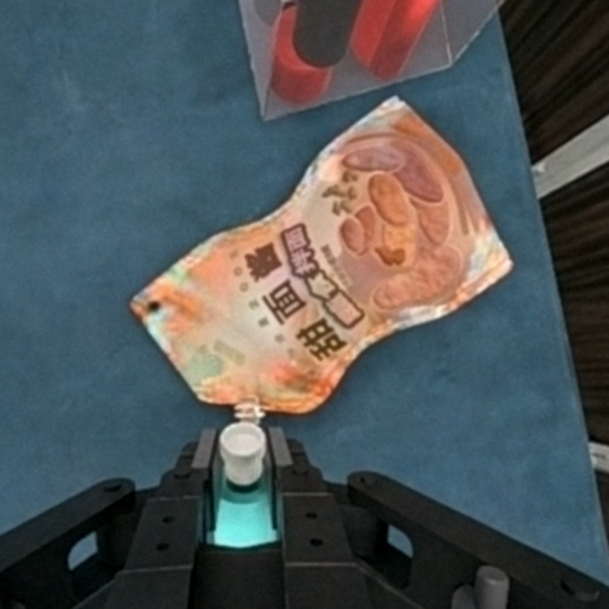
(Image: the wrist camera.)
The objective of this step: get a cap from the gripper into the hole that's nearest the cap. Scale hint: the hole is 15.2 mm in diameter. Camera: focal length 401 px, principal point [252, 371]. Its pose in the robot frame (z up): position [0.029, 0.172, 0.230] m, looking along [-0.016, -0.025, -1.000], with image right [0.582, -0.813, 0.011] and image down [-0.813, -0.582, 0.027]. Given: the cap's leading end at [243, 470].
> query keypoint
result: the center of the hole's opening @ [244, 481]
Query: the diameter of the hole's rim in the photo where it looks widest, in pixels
36
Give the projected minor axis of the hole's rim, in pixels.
24
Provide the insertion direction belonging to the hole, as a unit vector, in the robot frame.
[-0.74, -0.55, -0.40]
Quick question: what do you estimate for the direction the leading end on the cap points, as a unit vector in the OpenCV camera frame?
[0.01, 0.78, 0.62]
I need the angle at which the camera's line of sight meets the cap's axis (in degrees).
38
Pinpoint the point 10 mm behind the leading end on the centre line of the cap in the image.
[243, 454]
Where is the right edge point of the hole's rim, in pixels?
[262, 480]
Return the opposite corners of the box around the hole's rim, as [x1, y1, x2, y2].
[225, 469, 262, 494]
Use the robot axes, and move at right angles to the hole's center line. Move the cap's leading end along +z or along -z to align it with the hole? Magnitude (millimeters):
3 mm -z
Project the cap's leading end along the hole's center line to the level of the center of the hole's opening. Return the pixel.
[244, 486]
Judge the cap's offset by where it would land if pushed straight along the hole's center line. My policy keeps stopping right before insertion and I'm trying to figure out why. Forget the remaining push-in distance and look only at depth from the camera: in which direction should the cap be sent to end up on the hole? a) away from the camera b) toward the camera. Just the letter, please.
a
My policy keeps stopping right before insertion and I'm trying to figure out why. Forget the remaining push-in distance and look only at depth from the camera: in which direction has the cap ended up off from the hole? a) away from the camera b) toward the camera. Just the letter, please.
b
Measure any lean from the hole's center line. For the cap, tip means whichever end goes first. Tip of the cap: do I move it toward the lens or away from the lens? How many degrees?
Toward the lens, 13°
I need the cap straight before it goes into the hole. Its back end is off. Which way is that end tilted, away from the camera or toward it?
Toward the camera.
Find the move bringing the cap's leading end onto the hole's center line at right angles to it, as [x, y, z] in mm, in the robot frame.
[1.0, 0.8, -2.9]
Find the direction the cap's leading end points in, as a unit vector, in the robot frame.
[-0.64, -0.48, -0.60]
